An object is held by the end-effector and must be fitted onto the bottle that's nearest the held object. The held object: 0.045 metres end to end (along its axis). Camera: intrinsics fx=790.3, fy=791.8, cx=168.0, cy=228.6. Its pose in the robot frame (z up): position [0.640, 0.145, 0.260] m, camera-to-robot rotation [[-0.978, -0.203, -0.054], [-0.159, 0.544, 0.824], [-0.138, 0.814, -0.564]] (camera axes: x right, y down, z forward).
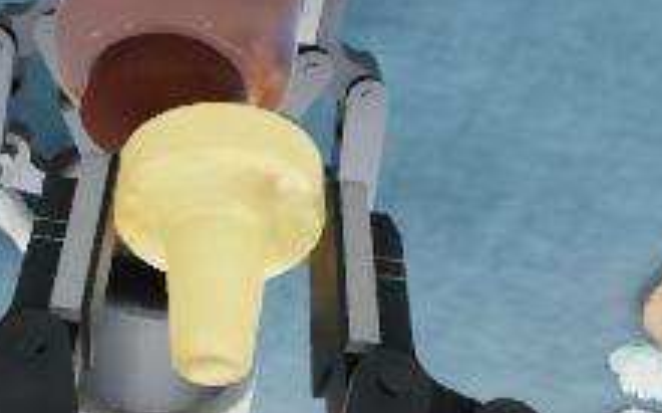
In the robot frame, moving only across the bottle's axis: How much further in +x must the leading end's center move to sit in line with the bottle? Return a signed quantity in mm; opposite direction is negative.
+13.9
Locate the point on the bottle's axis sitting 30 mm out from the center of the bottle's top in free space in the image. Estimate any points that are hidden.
x=139, y=235
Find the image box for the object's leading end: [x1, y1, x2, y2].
[119, 101, 322, 233]
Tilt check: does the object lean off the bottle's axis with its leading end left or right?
Left
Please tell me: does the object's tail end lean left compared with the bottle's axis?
No
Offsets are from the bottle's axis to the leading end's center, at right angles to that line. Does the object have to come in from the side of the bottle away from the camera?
No
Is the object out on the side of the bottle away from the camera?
No
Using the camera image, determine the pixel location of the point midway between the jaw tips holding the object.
x=217, y=214
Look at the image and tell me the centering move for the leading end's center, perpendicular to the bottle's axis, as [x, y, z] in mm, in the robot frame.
[13.9, 5.1, 0.0]
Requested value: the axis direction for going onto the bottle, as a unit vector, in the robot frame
[0.00, 0.00, -1.00]
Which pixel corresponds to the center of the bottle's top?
x=160, y=123
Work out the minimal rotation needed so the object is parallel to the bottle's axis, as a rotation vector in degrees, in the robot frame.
[-2, 3, 0]
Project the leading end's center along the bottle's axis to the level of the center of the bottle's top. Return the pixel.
x=227, y=121
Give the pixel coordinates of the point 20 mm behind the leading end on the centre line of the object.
x=215, y=254
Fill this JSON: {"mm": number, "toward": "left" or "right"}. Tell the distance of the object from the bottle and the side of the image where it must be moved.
{"mm": 14.2, "toward": "left"}
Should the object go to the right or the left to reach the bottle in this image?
The left
